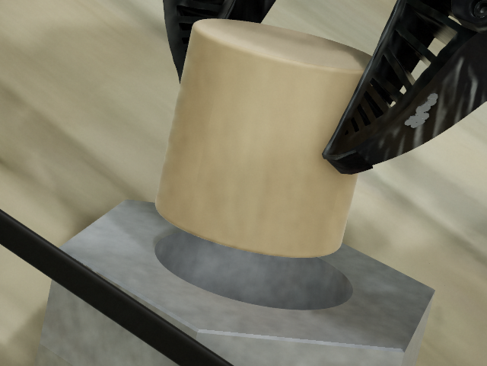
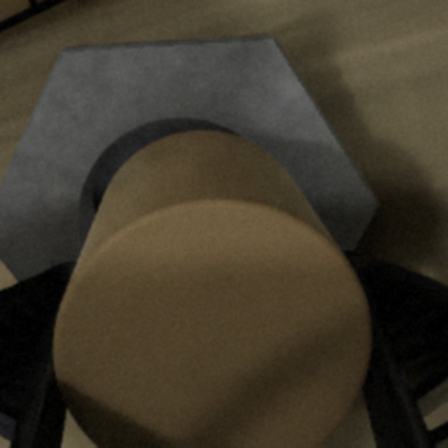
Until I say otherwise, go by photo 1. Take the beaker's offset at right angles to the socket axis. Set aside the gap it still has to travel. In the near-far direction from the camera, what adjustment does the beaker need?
Move it nearer the camera.
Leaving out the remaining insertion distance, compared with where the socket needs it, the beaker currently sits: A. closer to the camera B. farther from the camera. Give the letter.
B
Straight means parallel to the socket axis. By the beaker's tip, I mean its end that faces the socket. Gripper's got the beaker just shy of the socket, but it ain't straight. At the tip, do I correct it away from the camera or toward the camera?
Away
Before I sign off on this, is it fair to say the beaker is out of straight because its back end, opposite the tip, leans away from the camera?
Yes
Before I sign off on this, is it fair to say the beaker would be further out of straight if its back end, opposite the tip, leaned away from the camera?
Yes
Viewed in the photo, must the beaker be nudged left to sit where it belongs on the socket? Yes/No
No
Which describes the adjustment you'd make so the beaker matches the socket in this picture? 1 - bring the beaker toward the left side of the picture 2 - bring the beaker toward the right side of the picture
2
